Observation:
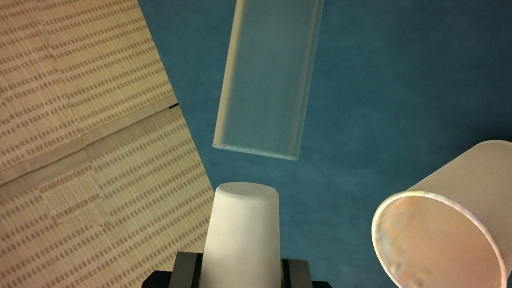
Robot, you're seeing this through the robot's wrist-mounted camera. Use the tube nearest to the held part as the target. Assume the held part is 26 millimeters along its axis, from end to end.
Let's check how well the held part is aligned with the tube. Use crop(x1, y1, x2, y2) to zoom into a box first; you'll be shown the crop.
crop(140, 48, 380, 288)
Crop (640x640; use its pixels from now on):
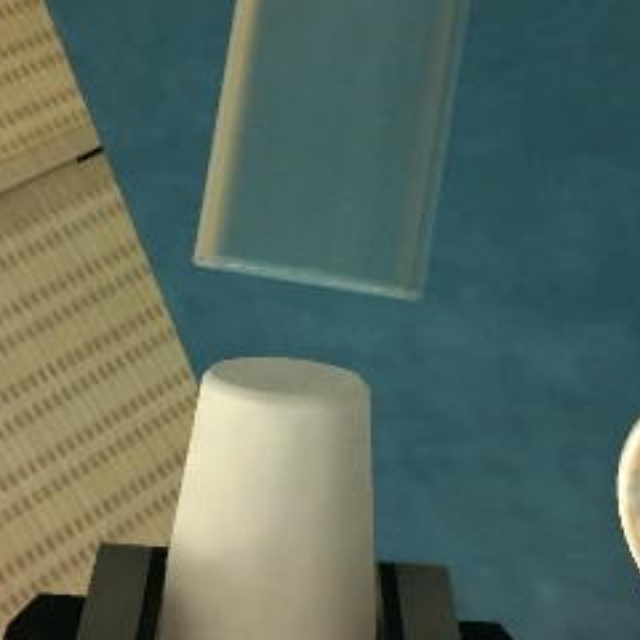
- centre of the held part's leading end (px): (286, 375)
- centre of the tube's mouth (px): (306, 283)
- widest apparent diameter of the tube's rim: 205 px
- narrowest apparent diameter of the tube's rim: 1 px
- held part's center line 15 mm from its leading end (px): (273, 533)
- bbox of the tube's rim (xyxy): [206, 266, 407, 300]
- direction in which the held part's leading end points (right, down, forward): [0.08, -0.98, -0.16]
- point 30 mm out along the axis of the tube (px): (253, 611)
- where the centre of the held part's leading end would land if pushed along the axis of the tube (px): (302, 282)
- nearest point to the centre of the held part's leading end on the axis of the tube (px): (291, 376)
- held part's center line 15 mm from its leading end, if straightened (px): (260, 538)
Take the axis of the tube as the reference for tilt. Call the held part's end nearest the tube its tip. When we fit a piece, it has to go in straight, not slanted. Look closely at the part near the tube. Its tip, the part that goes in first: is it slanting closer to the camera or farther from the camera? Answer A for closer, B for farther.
A
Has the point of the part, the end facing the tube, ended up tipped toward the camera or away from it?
Toward the camera
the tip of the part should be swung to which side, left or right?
right
